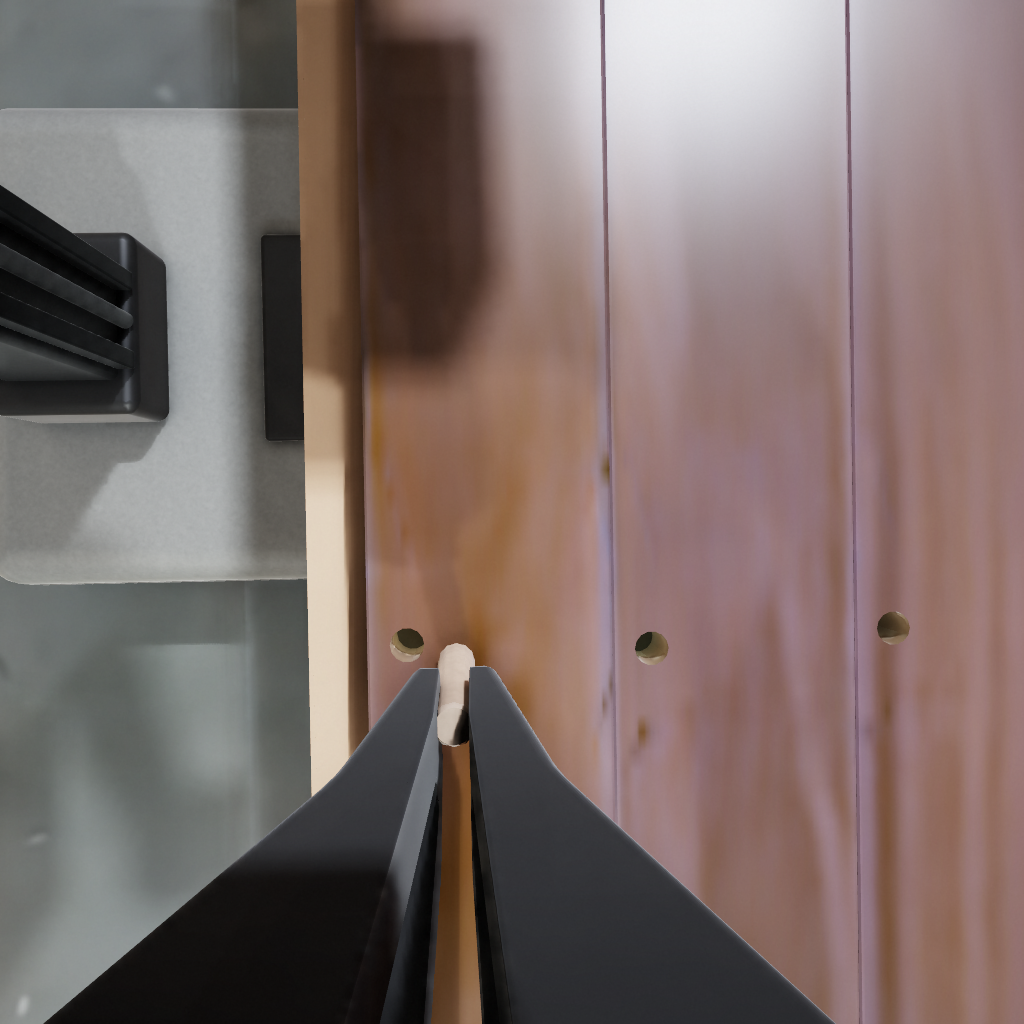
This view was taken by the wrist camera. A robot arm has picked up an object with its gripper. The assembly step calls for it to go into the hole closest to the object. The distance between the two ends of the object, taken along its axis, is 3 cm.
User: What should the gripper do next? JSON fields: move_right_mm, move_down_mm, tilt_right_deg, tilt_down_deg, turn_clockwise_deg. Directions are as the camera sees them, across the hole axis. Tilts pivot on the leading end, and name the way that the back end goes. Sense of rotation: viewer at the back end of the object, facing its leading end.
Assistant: {"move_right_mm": -8.0, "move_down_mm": -1.9, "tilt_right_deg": -1, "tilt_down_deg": -5, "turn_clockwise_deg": 0}
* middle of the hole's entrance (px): [407, 645]
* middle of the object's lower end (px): [456, 659]
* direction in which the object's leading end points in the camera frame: [-0.05, -0.10, 0.99]
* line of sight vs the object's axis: 15°
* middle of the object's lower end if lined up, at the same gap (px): [405, 648]
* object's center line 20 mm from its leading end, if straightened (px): [453, 687]
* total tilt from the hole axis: 5°
